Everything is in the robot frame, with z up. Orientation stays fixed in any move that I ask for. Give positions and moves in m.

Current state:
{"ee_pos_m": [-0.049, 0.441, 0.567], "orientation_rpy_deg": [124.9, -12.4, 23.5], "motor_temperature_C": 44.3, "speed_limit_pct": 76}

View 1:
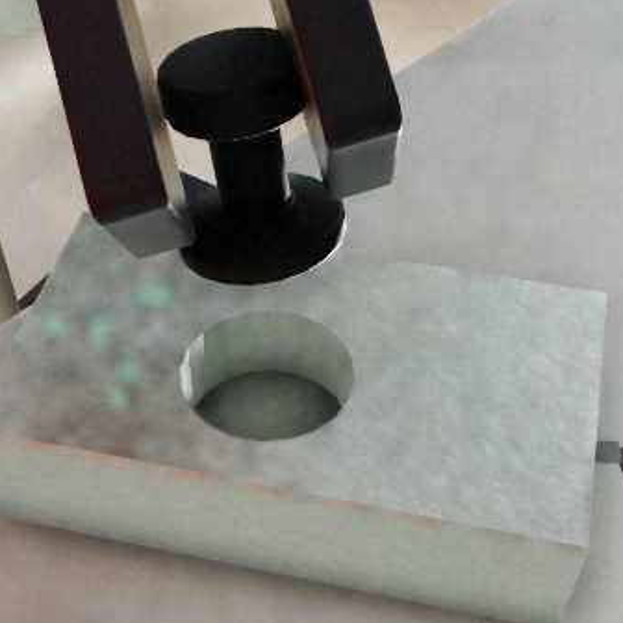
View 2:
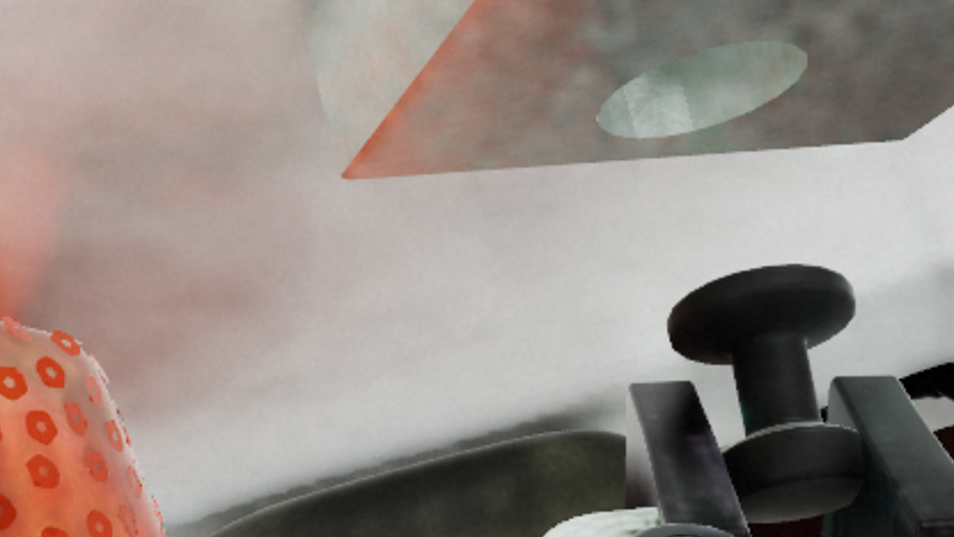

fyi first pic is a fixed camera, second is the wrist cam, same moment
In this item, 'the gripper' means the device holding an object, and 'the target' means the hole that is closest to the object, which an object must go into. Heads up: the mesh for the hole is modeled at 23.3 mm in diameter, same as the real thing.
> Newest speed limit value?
76%
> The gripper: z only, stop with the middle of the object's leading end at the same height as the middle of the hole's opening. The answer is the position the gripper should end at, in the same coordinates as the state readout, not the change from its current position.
[-0.049, 0.441, 0.543]
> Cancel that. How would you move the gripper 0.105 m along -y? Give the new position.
[-0.049, 0.336, 0.567]
